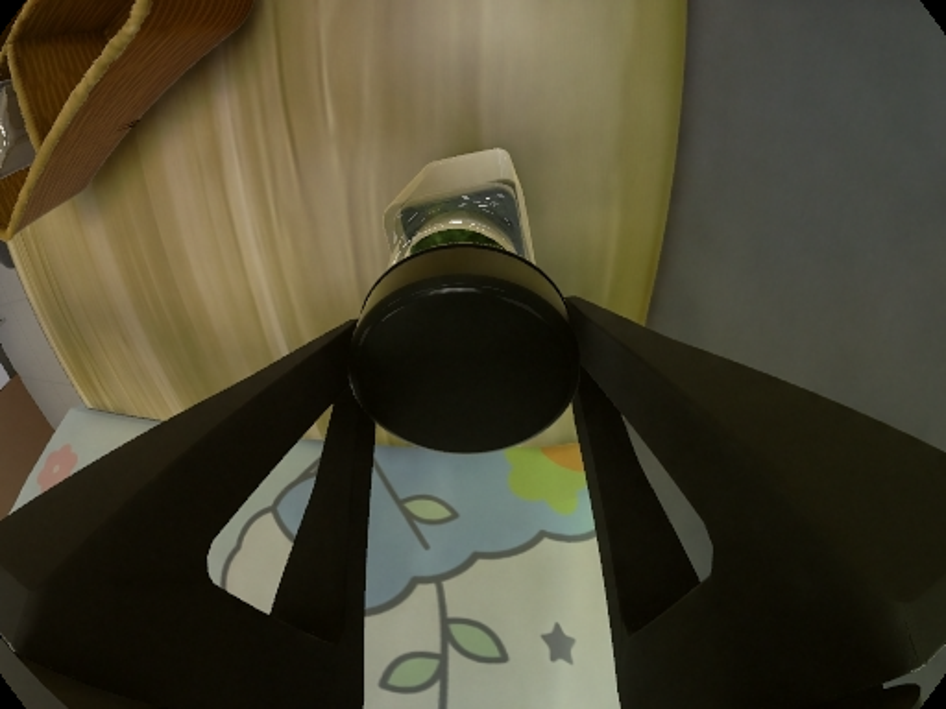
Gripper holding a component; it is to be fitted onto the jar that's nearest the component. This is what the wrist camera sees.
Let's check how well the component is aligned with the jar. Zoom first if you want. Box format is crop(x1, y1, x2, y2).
crop(320, 140, 630, 450)
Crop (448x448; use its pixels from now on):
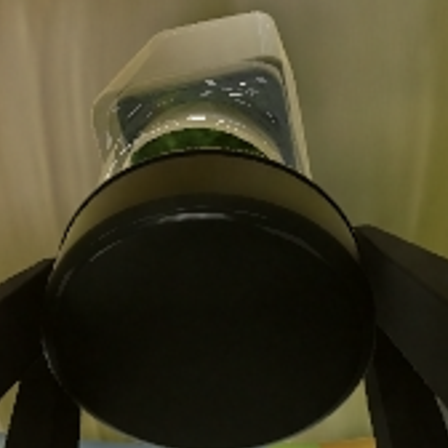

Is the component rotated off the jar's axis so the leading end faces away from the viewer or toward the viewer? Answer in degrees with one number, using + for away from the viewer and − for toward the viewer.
-2

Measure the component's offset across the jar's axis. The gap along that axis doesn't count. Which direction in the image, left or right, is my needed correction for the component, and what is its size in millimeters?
Left, 3.5 mm

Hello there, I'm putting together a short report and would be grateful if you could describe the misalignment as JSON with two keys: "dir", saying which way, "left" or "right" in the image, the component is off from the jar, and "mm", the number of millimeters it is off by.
{"dir": "right", "mm": 3.5}

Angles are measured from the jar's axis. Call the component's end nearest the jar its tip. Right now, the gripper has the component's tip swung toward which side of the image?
Left

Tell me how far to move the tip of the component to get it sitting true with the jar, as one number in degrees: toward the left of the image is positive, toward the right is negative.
-3°

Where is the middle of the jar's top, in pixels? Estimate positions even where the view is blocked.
(198, 215)

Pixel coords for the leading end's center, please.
(209, 291)

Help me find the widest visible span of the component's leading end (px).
306

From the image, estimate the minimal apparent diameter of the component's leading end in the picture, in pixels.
249

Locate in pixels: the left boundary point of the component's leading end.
(56, 274)

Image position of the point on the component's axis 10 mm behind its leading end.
(208, 338)

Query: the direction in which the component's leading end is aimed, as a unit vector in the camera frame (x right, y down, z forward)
[0.00, -0.63, 0.78]

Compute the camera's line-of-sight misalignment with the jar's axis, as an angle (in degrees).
28

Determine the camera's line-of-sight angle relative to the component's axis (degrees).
37

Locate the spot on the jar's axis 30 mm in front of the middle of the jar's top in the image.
(179, 320)

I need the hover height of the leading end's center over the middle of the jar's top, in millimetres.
23.1

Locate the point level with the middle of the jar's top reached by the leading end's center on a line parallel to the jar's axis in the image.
(218, 215)
